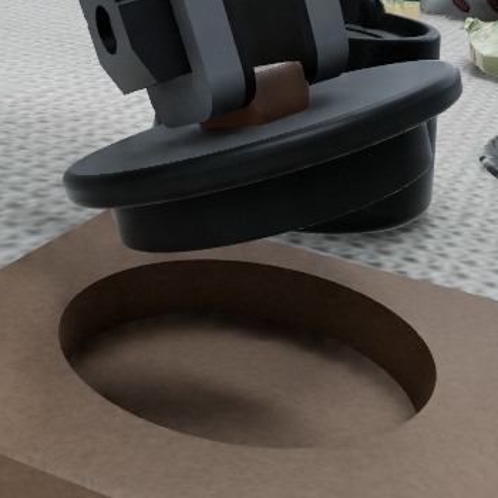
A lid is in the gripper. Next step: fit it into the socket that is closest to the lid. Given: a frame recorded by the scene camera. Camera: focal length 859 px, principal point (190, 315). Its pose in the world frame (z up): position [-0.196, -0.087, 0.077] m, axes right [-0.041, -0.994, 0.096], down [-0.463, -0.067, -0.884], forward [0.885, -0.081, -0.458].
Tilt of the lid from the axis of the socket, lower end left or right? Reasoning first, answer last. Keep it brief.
Lower end at (272, 196)
10 mm back along its center line: (256, 132)
If it were straight, that would be at (282, 132)
The difference has a component of 25.7 px left
At about 6.77 px/mm, that's 25.7 / 6.77 = 3.8 mm
Its top leans asin(3.8 / 10) = 22° that way, so its lower end points right
So: Right
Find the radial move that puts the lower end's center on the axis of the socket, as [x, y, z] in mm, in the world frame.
[-2.5, 1.2, 0.0]
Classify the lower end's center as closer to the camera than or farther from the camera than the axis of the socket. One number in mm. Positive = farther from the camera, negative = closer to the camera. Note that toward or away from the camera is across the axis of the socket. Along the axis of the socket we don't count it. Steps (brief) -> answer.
Lower end at (272, 196), socket at (247, 336)
Gap along the axis ≈ 23.1 mm
Pushed straight in, it lands at (252, 329)
Its miss has a component of 7.8 px farther from the camera
Scale that way ≈ 2.86 px/mm
Offset = 7.8 / 2.86 = 2.7 mm
So: 2.7
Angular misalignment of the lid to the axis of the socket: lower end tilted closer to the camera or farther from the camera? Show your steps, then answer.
If it were straight, the lid would be seen about 71° from end-on
It's seen about 78° from end-on
Its top leans 78 - 71 = 7° farther from the camera, so its lower end points closer to the camera
So: Closer
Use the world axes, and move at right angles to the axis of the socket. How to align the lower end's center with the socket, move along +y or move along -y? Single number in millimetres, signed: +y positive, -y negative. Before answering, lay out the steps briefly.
Move right ≈ -0.8 mm, along [-0.17, -0.99, 0.00]
Move farther from the camera ≈ -2.7 mm, along [0.99, -0.17, 0.00]
y: -0.8 × -0.99 + -2.7 × -0.17 = 1.3 mm
So: 1.3
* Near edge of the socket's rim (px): (230, 443)
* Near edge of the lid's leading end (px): (259, 240)
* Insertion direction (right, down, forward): [-0.10, 0.88, 0.46]
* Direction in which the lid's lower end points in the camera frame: [0.27, 0.91, 0.31]
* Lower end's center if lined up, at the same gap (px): (266, 201)
